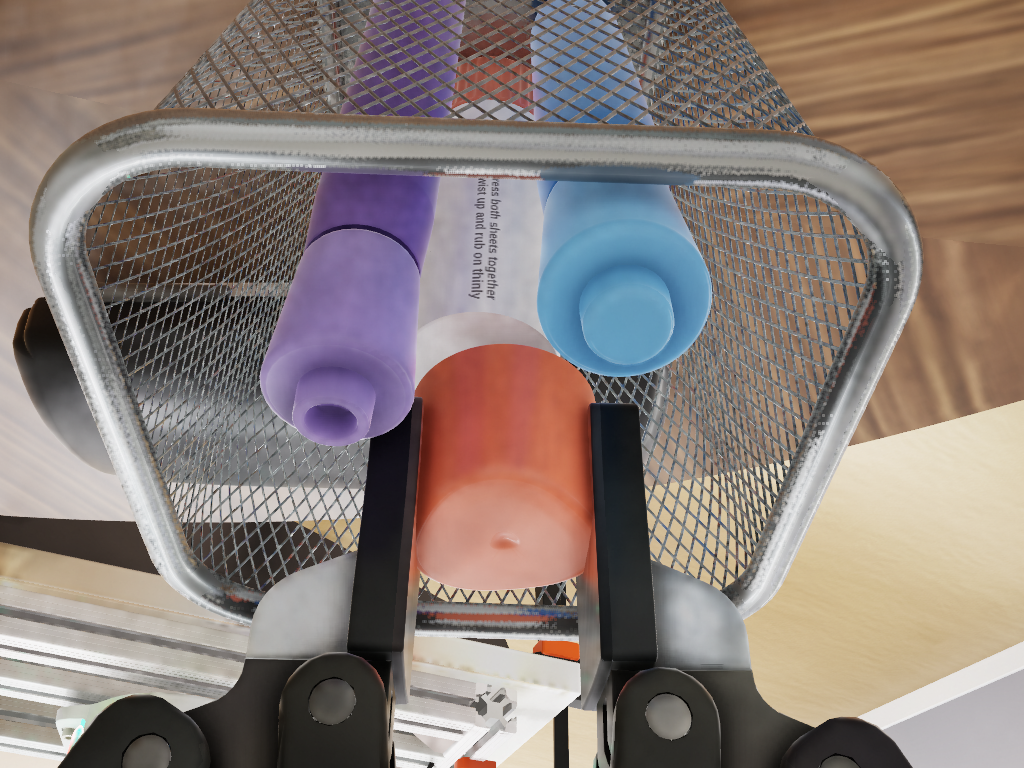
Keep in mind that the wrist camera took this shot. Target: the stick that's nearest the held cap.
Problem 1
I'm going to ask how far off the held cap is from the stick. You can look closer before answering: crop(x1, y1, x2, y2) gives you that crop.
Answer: crop(280, 230, 660, 610)
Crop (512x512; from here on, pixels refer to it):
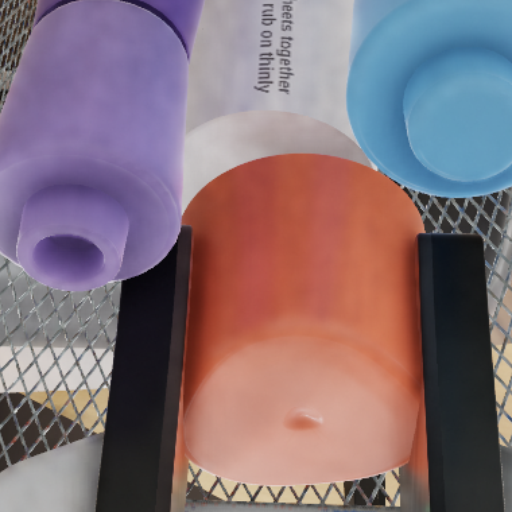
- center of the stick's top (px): (268, 191)
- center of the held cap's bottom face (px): (301, 243)
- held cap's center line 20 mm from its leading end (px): (302, 384)
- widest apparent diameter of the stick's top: 220 px
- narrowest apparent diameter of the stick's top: 153 px
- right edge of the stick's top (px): (378, 196)
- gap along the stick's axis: 10.8 mm
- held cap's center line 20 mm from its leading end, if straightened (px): (297, 388)
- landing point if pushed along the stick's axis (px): (302, 176)
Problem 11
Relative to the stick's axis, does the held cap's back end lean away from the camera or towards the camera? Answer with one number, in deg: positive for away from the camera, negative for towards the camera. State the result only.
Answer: -2
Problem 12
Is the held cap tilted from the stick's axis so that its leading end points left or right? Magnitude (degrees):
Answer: left, 1 degree
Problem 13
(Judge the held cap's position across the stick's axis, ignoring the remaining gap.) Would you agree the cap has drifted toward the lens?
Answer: Yes
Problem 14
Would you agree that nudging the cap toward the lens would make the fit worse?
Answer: Yes
